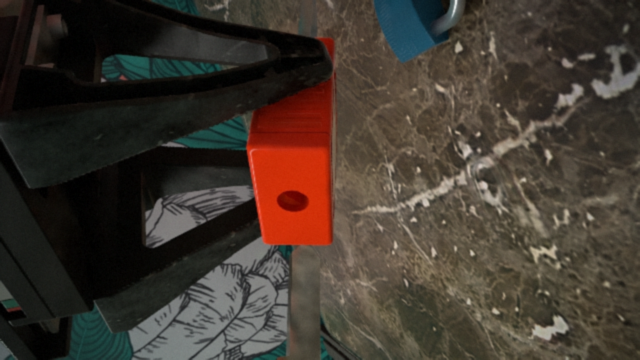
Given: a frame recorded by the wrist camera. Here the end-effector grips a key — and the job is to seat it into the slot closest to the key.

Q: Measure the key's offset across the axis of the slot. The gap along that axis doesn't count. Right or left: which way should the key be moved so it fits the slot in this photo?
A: left
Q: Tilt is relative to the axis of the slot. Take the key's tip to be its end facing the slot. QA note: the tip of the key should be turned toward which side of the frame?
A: Right
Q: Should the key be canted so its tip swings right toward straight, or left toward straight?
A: Right
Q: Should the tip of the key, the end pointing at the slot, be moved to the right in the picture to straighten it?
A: Yes
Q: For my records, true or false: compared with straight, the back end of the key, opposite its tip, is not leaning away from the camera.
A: False
